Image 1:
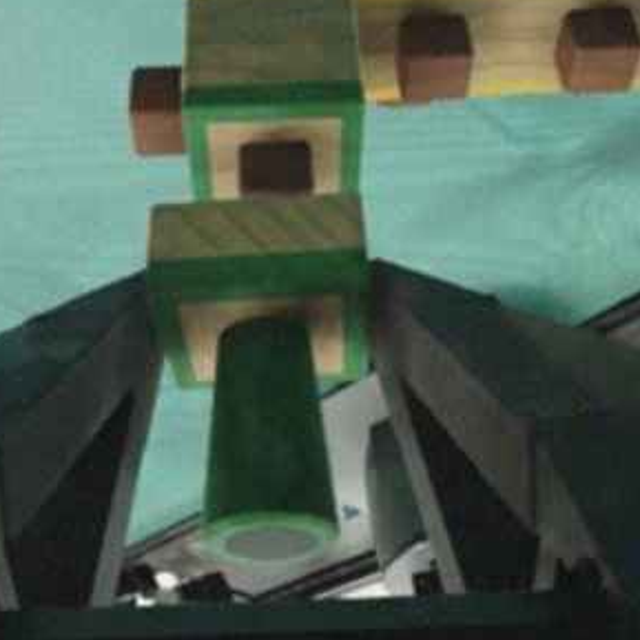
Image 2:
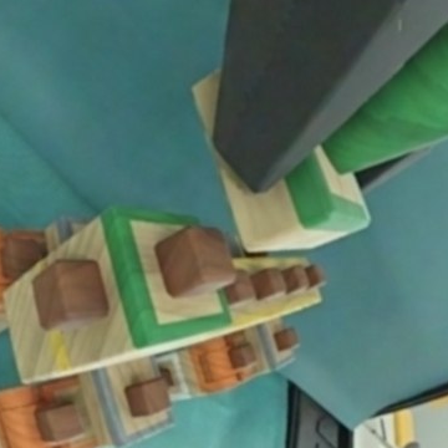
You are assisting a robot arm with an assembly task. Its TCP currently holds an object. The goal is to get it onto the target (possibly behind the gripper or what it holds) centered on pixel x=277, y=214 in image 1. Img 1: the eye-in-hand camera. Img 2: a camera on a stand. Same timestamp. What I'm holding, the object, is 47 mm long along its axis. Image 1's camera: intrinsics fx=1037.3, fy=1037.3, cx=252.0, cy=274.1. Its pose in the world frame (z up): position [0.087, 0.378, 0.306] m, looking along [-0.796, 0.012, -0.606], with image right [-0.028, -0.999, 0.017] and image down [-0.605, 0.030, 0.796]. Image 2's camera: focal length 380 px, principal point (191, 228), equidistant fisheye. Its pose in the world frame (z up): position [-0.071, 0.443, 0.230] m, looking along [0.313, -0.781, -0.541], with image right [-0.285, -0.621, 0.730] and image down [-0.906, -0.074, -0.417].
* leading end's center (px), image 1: (261, 254)
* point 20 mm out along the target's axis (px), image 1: (281, 307)
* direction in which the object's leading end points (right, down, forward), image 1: [-0.02, -0.84, 0.55]
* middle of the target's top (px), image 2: (216, 251)
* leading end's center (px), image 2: (255, 176)
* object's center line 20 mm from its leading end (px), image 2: (345, 131)
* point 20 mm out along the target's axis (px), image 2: (295, 210)
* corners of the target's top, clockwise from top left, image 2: (189, 222), (223, 226), (240, 277), (208, 280)
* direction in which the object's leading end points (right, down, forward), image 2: [-0.75, 0.35, 0.56]
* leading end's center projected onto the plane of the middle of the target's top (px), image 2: (195, 211)
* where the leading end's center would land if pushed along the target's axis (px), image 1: (259, 178)
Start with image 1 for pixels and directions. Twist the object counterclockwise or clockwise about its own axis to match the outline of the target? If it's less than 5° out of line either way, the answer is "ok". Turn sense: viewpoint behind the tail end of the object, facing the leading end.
ok
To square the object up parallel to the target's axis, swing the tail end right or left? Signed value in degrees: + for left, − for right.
0
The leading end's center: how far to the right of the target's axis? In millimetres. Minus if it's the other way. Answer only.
-2.8
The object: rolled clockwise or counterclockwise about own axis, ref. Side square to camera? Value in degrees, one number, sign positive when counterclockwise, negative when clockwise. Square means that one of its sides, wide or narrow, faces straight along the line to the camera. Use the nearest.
3
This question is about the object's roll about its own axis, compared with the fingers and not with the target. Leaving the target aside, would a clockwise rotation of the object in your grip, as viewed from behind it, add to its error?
No
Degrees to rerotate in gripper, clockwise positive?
+2°
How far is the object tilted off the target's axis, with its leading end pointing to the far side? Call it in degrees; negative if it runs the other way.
-4
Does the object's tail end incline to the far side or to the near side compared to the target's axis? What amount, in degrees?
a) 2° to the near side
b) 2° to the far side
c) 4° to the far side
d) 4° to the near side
c
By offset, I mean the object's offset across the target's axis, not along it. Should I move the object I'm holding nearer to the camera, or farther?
I should move it farther.
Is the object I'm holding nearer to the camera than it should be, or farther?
It's nearer than it should be.
